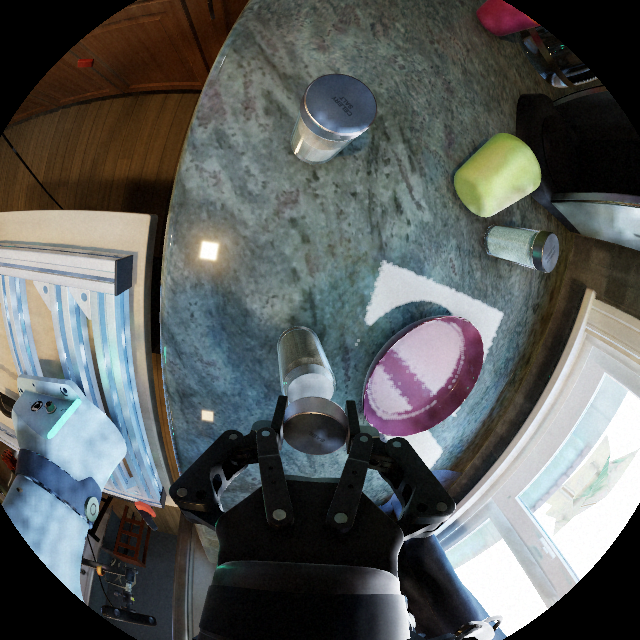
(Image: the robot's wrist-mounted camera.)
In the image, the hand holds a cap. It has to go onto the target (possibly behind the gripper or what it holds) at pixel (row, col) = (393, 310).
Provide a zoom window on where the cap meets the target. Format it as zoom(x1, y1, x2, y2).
zoom(270, 350, 370, 450)
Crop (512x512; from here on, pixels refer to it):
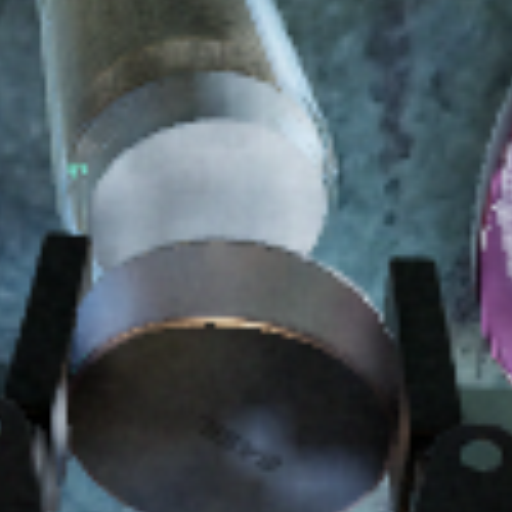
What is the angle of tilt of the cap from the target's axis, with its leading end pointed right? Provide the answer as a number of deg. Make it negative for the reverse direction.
15
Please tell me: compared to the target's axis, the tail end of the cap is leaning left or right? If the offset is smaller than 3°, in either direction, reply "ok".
left
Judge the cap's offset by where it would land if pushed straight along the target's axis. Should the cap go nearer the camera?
Yes
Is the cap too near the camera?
No
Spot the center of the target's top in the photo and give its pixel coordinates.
(208, 224)
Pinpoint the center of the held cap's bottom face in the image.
(232, 359)
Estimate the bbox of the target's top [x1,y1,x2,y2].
[75, 115, 338, 322]
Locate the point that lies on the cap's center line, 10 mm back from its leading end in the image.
(226, 411)
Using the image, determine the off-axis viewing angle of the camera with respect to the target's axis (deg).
40°
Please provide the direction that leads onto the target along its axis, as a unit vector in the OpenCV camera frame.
[-0.20, -0.37, 0.91]
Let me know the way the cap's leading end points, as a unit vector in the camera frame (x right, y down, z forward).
[0.07, -0.36, 0.93]
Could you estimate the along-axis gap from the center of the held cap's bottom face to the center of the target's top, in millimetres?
23.5 mm
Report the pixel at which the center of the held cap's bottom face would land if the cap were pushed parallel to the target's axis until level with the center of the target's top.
(204, 254)
